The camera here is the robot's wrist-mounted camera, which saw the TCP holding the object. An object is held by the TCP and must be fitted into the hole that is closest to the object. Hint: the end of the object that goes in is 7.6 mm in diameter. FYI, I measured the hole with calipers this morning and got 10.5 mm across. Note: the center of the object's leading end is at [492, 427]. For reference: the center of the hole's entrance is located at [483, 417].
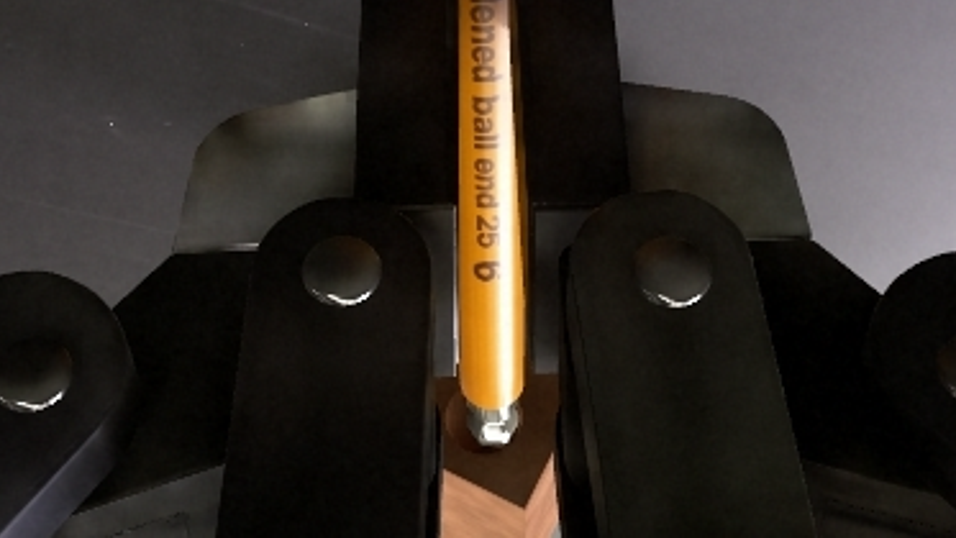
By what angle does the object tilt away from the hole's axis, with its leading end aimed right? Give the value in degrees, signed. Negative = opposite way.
-1
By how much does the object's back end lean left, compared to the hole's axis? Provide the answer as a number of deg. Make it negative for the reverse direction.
-1
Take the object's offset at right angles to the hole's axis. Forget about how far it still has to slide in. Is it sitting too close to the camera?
Yes
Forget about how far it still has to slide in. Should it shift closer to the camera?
No
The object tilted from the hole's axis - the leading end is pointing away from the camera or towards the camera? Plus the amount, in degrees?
Towards, 7°
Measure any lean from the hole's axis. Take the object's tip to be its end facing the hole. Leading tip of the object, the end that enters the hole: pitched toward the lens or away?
Toward the lens
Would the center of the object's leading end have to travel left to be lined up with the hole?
Yes
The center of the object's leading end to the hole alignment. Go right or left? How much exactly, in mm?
Left, 1.1 mm
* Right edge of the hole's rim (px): [522, 415]
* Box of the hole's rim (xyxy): [445, 381, 522, 454]
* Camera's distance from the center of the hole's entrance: 23.5 cm
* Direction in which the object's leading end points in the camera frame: [0.03, 0.63, 0.78]
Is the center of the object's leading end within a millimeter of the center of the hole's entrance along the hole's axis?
No
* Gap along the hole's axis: 17.2 mm
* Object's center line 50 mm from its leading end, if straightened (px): [483, 254]
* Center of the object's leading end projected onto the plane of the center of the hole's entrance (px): [495, 472]
